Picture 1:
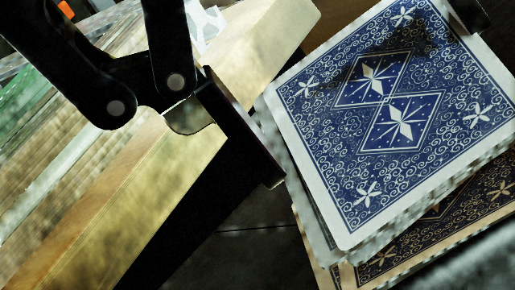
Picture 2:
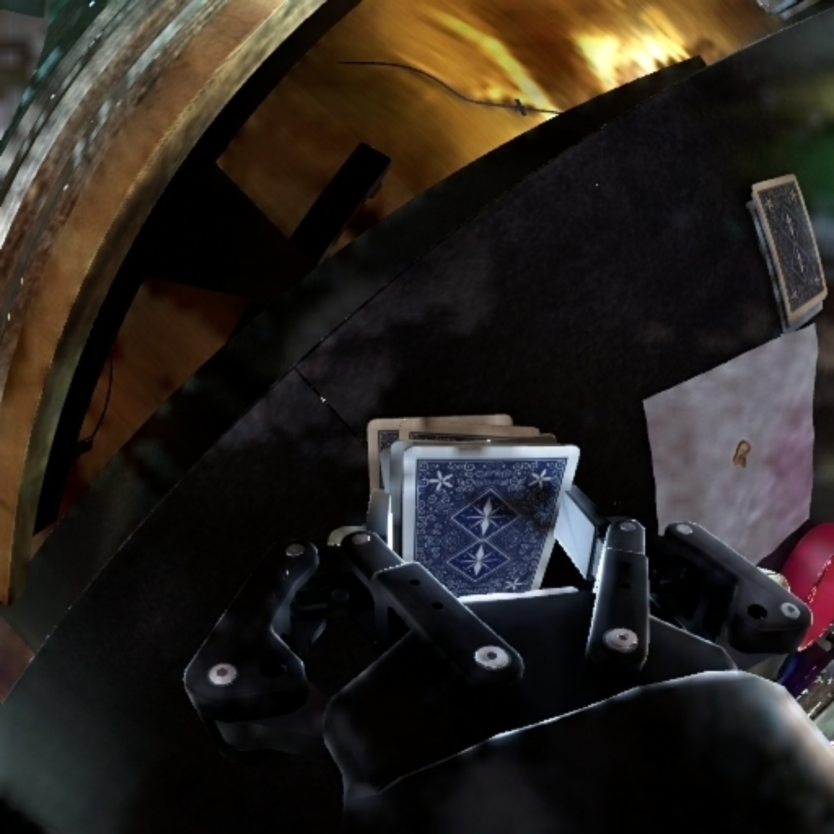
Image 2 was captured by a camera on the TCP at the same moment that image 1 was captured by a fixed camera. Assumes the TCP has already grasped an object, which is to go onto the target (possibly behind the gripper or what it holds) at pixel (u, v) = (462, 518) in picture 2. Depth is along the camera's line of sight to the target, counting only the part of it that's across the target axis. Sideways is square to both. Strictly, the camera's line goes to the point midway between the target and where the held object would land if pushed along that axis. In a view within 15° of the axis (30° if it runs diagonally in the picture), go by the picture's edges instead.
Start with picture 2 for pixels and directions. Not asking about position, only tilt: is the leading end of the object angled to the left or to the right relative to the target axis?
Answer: Right
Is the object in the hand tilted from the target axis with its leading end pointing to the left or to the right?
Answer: Right
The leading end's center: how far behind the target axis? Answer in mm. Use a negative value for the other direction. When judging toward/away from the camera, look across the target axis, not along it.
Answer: -4.5
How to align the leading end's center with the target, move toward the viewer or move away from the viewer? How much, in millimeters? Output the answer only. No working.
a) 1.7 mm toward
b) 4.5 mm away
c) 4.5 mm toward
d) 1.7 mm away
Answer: b
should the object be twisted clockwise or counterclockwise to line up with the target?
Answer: clockwise
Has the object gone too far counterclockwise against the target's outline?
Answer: Yes
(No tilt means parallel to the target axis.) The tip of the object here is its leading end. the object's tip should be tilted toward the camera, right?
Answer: no
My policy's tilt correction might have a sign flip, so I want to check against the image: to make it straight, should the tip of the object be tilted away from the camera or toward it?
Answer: The tip should be tilted away from the camera.
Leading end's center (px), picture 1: (382, 119)
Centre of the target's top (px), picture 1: (427, 181)
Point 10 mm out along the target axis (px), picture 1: (410, 153)
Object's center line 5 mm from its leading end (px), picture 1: (373, 108)
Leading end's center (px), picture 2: (470, 531)
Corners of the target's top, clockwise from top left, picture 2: (399, 419), (541, 427), (510, 594), (386, 597)
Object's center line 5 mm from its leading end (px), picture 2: (471, 540)
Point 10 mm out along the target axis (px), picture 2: (467, 528)
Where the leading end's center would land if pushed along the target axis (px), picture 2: (459, 510)
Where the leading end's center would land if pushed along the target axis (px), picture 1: (419, 178)
